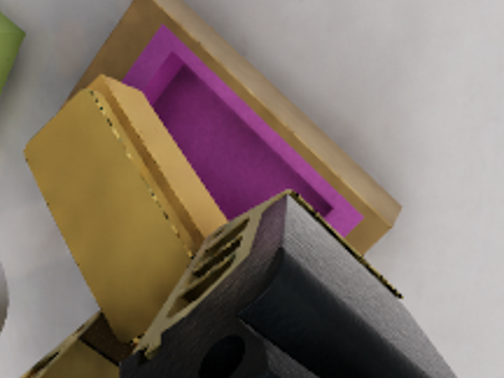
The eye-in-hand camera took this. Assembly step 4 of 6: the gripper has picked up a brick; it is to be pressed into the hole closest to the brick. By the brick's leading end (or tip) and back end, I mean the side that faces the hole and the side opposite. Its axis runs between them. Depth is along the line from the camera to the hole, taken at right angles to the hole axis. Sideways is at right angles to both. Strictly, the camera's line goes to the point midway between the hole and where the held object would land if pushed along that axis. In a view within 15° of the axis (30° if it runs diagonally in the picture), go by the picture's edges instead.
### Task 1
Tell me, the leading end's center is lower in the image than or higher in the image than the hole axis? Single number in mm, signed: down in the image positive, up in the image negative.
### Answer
5.8
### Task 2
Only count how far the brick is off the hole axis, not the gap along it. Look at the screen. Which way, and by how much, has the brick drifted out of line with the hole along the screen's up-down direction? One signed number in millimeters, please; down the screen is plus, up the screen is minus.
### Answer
+5.8 mm
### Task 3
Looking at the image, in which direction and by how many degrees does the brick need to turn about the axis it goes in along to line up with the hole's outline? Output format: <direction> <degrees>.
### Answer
counterclockwise 4.7
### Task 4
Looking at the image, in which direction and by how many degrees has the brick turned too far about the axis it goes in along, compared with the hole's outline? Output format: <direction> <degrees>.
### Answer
clockwise 4.7
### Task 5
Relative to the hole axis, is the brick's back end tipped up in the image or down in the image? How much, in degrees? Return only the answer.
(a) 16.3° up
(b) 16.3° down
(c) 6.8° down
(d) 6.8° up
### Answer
a
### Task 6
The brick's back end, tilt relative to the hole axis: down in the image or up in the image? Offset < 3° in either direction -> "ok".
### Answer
up
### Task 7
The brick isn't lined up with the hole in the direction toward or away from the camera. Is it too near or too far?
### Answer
Too far
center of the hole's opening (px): [214, 168]
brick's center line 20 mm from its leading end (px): [111, 212]
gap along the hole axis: 26.3 mm
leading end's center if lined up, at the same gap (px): [169, 187]
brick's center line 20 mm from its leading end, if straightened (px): [111, 237]
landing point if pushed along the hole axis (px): [201, 195]
